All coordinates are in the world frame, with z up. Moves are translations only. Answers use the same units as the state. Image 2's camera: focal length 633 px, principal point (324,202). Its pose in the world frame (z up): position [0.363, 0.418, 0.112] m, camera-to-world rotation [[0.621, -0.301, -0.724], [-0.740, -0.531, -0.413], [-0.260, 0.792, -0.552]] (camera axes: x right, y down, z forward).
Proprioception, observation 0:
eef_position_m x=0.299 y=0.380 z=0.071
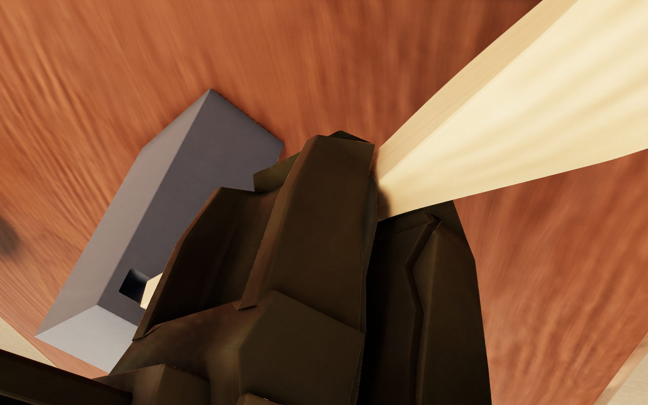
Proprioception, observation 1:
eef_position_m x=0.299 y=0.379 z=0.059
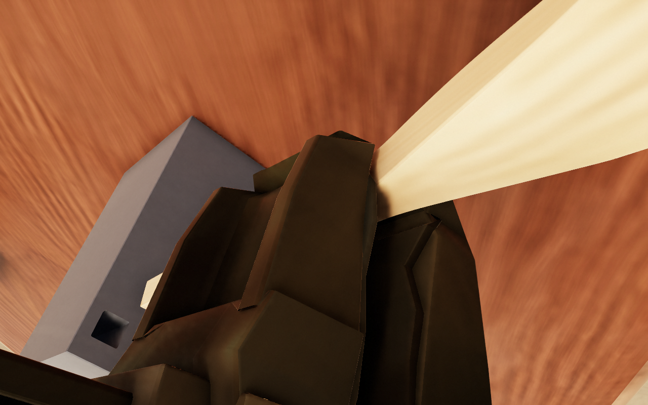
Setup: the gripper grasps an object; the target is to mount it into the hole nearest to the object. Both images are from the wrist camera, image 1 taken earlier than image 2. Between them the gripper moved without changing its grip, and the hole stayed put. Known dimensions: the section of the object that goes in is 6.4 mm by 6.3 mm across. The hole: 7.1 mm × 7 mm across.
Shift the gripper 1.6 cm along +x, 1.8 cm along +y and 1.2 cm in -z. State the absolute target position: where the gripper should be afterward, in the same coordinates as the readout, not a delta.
x=0.315 y=0.397 z=0.047

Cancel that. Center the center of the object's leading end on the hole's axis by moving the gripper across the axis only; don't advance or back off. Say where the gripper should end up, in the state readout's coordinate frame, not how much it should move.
x=0.299 y=0.378 z=0.061
